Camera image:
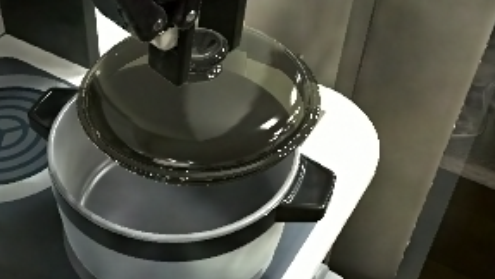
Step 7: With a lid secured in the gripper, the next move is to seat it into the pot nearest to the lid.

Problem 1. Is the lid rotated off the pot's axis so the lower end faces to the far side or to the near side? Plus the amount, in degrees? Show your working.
If it were straight, the lid would be seen about 49° from end-on
It's seen about 50° from end-on
Its top leans 50 - 49 = 1° to the far side, so its lower end points to the near side
Final answer: 1° to the near side

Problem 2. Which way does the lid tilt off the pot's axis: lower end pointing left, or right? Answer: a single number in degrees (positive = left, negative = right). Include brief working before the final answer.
Lower end at (197, 106)
30 mm back along its center line: (196, 58)
If it were straight, that would be at (198, 58)
The difference has a component of 2.2 px left
At about 2.11 px/mm, that's 2.2 / 2.11 = 1.0 mm
Its top leans asin(1.0 / 30) = 2° that way, so its lower end points right
Final answer: -2

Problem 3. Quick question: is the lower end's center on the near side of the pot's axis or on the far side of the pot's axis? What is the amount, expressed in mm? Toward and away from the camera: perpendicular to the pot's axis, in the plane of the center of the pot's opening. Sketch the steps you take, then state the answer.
Lower end at (197, 106), pot at (172, 137)
Gap along the axis ≈ 7.7 mm
Pushed straight in, it lands at (196, 117)
Its miss has a component of 20.1 px to the far side
Scale that way ≈ 1.36 px/mm
Offset = 20.1 / 1.36 = 14.8 mm
Final answer: 14.8 mm to the far side

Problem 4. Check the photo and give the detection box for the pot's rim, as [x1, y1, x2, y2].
[53, 63, 293, 233]

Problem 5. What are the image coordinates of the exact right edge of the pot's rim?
(294, 138)

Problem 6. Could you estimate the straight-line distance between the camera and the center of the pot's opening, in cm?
33.2 cm
